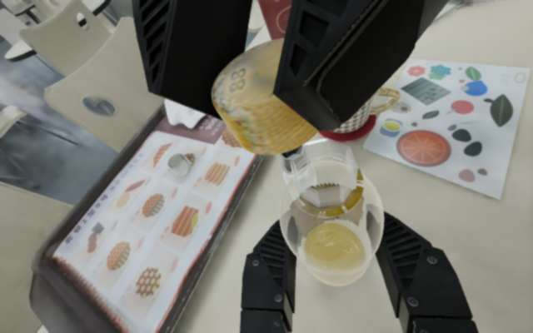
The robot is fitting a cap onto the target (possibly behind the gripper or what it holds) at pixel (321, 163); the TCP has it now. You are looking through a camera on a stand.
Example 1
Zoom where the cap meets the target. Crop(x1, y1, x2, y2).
crop(170, 40, 370, 240)
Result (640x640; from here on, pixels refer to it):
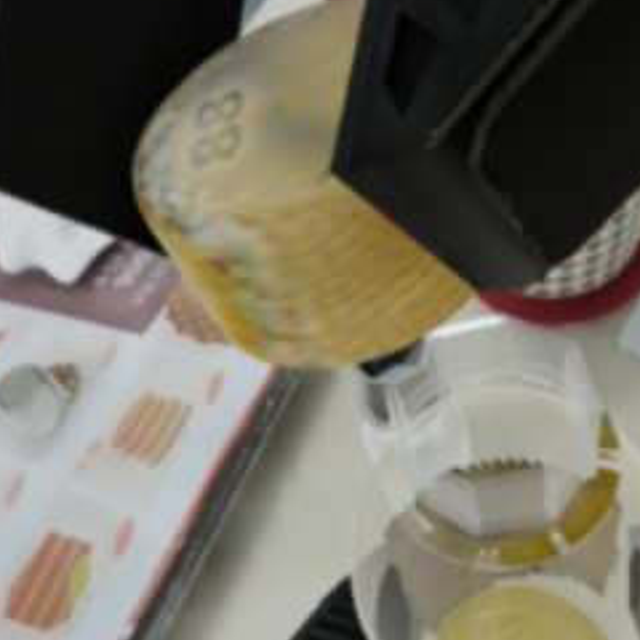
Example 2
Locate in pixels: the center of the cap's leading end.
(350, 244)
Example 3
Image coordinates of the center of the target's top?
(486, 395)
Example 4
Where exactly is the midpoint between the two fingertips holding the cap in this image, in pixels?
(244, 234)
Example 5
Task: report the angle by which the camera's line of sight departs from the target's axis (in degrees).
32°
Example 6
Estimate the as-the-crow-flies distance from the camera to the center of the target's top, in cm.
8.4 cm
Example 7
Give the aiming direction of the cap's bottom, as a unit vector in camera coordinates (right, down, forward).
[0.35, 0.54, 0.77]
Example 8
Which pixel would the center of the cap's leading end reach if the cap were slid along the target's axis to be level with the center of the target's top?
(392, 377)
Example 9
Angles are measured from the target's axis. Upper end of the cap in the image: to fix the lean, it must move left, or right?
right
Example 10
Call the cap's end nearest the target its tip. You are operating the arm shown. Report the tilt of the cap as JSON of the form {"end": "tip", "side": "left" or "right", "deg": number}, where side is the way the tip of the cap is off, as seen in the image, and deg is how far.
{"end": "tip", "side": "right", "deg": 4}
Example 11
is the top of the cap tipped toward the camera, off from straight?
no
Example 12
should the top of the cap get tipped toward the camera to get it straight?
yes
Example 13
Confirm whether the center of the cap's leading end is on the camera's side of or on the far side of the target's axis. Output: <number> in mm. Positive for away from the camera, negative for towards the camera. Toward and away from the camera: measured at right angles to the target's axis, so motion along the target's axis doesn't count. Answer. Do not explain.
5.7
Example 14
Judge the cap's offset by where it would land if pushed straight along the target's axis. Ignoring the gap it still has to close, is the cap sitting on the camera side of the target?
No
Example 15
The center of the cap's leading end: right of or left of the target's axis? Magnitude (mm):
left, 10.6 mm
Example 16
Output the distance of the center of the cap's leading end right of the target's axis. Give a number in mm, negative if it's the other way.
-10.6
